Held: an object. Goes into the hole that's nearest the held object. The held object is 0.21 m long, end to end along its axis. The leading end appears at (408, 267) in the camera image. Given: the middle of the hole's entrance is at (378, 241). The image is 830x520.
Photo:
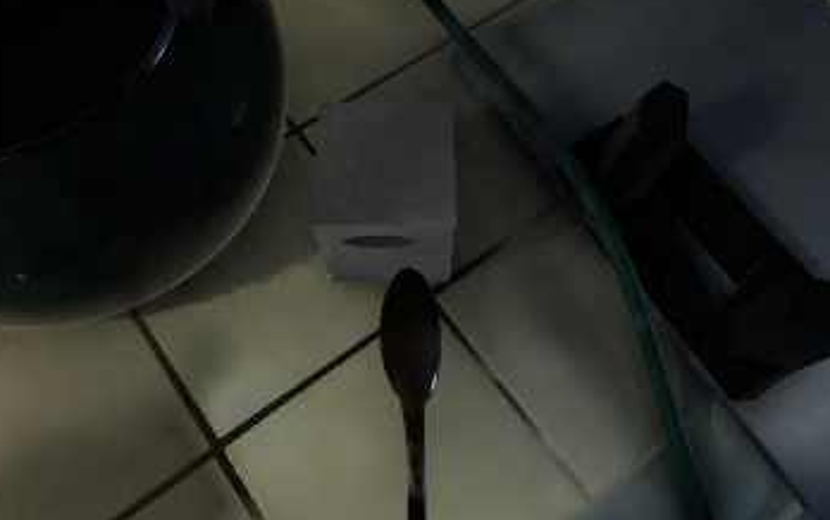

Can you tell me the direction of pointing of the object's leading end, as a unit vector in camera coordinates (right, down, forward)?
[0.00, -0.71, 0.70]

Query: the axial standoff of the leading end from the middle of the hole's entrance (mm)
9.5 mm

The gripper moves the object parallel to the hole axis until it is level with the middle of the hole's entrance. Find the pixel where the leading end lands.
(408, 245)

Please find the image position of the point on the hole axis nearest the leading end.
(377, 264)

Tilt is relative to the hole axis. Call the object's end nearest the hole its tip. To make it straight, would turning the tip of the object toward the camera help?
Yes

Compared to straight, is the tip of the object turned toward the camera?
No

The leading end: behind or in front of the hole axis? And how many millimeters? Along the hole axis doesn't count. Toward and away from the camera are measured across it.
Unclear from this view: somewhere between 5.0 mm in front and 6.0 mm behind. I'd look again from closer, or from another side.

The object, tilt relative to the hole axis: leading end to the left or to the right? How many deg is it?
Left, 1 degree

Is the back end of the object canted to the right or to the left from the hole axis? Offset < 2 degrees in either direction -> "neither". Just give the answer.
neither

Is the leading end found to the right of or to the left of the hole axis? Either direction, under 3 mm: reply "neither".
Right

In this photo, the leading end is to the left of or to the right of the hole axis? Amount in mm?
Right, 12.1 mm
